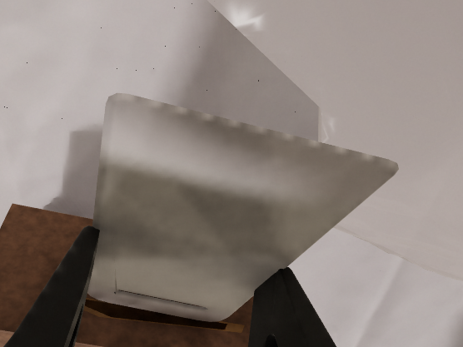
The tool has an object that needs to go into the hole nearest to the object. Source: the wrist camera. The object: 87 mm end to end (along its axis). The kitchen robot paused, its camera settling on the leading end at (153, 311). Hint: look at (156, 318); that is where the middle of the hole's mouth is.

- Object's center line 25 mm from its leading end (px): (170, 284)
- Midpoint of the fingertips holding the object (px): (183, 259)
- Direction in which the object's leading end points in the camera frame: [-0.21, 0.49, 0.84]
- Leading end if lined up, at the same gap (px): (157, 313)
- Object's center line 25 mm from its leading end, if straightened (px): (170, 262)
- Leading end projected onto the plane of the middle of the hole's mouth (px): (151, 316)

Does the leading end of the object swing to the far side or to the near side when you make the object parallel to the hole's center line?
Near side

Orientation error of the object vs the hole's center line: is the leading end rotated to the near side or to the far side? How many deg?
15° to the far side
